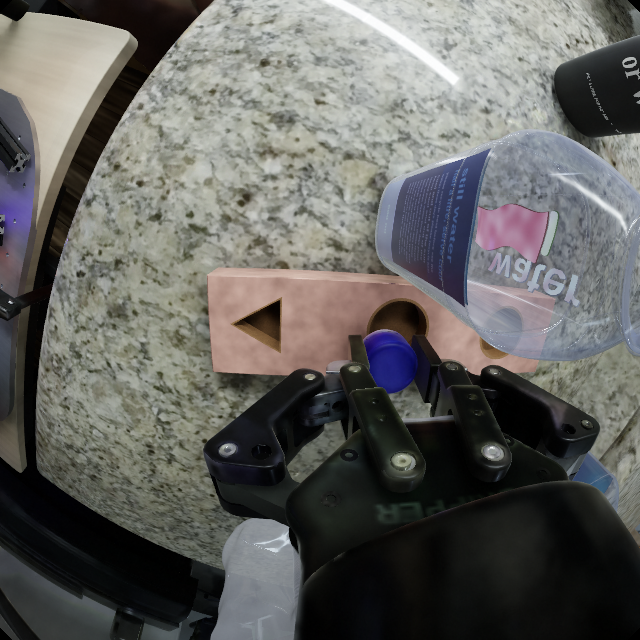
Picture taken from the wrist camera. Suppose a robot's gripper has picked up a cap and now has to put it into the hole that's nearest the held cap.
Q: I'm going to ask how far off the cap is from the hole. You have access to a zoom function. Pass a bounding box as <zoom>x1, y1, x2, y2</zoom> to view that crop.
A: <zoom>310, 280, 460, 430</zoom>
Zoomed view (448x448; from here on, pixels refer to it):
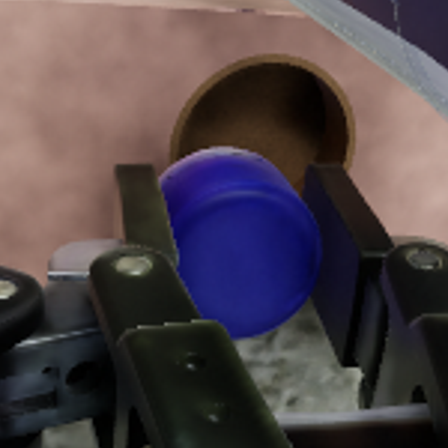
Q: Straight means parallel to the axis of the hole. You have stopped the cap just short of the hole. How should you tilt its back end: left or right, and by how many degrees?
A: Right, 4°
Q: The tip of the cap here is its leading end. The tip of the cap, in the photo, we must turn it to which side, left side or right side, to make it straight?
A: left
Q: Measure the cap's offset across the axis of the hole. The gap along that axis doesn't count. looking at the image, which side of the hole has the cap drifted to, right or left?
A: left
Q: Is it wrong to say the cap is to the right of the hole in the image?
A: Yes
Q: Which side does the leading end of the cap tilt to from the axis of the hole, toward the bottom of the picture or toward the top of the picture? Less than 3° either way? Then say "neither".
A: Down
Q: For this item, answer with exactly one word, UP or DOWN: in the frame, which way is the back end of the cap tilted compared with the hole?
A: UP
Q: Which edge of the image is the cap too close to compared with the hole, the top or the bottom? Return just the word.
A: bottom
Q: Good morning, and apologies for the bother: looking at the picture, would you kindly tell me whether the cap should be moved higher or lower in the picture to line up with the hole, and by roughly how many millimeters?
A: Higher, by 11.2 mm
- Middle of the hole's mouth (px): (265, 150)
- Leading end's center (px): (219, 224)
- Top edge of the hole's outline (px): (272, 62)
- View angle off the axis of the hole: 28°
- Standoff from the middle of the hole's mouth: 9.5 mm
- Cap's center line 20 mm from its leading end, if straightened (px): (248, 273)
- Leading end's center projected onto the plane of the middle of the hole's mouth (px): (207, 203)
